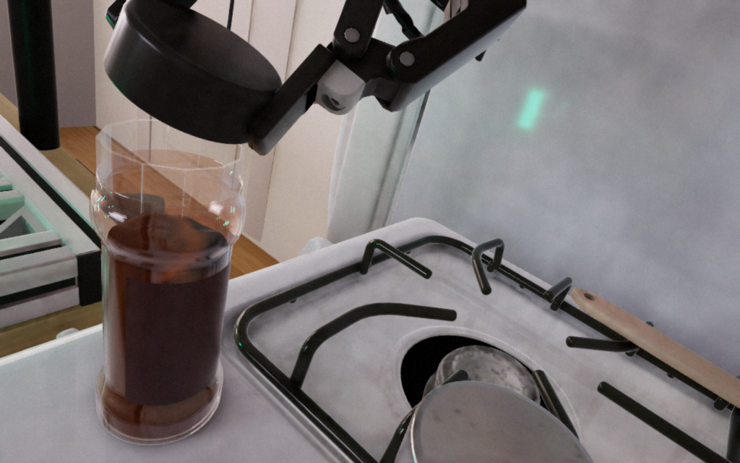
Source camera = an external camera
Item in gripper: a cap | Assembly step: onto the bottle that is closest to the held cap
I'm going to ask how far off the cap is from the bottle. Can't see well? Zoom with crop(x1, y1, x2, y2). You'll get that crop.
crop(0, 0, 300, 300)
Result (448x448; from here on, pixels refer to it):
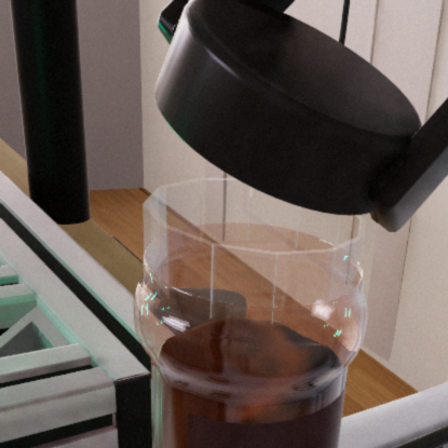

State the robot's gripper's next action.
Swing the cap's top 17° left and 11° away from the camera, pivoting on its leading end. Shift the cap 2.9 mm left and 8.8 mm toward the camera. Then slide it straight on.
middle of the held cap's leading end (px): (281, 142)
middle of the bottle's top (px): (262, 212)
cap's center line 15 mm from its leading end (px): (309, 82)
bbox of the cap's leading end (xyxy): [154, 71, 387, 216]
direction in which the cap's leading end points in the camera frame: [-0.55, 0.70, 0.45]
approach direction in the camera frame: [-0.24, 0.86, 0.45]
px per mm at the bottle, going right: 5.1
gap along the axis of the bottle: 13.2 mm
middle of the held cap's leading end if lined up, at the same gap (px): (266, 151)
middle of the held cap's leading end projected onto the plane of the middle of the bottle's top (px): (277, 200)
